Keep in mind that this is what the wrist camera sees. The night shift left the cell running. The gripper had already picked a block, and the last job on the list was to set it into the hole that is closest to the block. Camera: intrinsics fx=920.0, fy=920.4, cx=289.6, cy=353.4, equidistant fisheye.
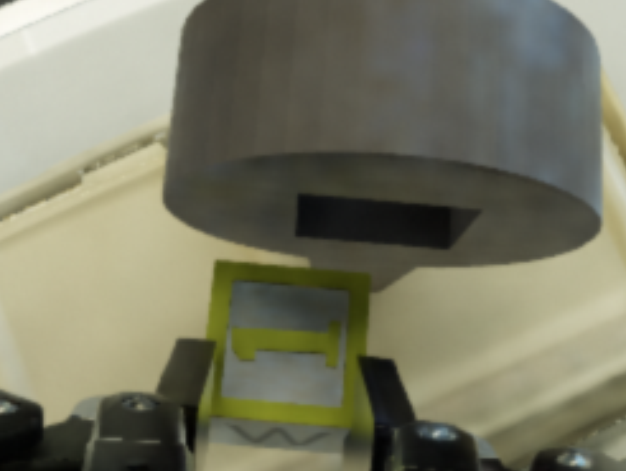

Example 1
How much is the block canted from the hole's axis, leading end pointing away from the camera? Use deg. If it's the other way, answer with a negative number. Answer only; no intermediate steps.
+10
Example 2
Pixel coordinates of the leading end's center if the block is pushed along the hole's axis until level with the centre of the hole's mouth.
(294, 235)
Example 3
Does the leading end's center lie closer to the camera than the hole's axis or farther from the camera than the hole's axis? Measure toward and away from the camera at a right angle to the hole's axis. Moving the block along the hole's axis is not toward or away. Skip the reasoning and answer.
Farther
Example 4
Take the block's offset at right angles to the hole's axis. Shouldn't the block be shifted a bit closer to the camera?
Yes
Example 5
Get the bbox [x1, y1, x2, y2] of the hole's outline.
[295, 193, 483, 249]
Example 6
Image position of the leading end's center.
(290, 293)
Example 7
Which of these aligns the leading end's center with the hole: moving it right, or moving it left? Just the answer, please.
Right
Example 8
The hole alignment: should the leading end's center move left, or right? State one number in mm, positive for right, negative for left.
+16
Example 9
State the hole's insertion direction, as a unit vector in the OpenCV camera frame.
[0.08, -0.99, 0.09]
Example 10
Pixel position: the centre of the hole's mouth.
(381, 224)
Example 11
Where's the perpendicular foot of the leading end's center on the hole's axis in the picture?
(377, 286)
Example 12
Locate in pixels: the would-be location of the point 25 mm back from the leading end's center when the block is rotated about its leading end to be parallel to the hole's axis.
(280, 418)
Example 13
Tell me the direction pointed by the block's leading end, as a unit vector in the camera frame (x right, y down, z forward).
[0.08, -0.96, 0.26]
